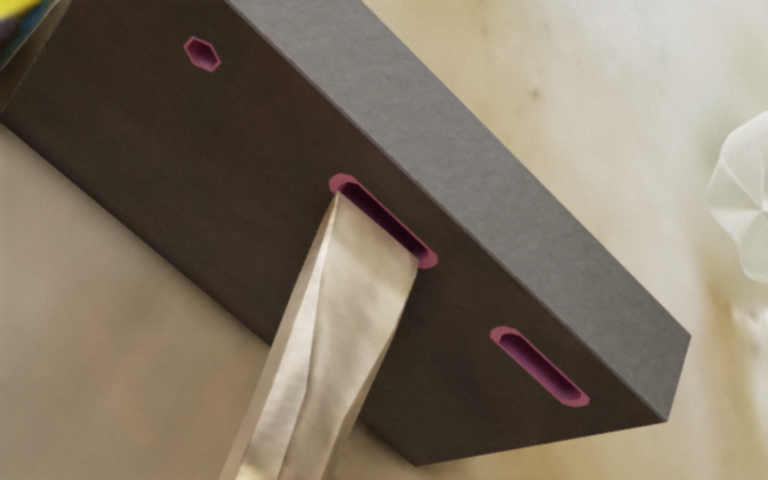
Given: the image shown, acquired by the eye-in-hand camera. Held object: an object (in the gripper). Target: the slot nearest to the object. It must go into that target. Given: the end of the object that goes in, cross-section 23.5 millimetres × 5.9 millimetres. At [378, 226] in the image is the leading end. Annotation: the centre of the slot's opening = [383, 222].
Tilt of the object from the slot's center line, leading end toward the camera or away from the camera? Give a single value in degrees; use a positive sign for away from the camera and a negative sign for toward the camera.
11
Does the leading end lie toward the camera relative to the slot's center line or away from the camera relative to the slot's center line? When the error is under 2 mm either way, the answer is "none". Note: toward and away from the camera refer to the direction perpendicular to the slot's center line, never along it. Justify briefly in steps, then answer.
Leading end at [378, 226], slot at [383, 222]
Gap along the axis ≈ 3.8 mm
Pushed straight in, it lands at [385, 214]
Its miss has a component of 8.2 px toward the camera
Scale that way ≈ 2.8 px/mm
Offset = 8.2 / 2.8 = 2.9 mm
Answer: toward
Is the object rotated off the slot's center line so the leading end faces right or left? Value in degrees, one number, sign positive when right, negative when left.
-6
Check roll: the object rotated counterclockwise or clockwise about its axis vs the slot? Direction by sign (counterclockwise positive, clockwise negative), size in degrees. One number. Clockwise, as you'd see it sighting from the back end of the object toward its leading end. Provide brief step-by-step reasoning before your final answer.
Across its leading end, its midline runs from [338, 192] to [417, 260]
Matched to the slot, that would run from [338, 191] to [416, 260]
So it's rolled about 1° counterclockwise
Answer: 1
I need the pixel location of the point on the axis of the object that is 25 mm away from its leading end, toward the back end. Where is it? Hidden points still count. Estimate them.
[345, 308]
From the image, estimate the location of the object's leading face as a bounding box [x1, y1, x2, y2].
[336, 190, 419, 261]
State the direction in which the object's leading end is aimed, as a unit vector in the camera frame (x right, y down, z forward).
[0.25, -0.64, 0.73]
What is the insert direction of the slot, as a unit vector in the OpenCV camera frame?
[0.41, -0.70, 0.59]
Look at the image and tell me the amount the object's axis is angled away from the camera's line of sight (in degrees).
43
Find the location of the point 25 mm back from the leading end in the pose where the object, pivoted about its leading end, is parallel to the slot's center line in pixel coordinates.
[325, 315]
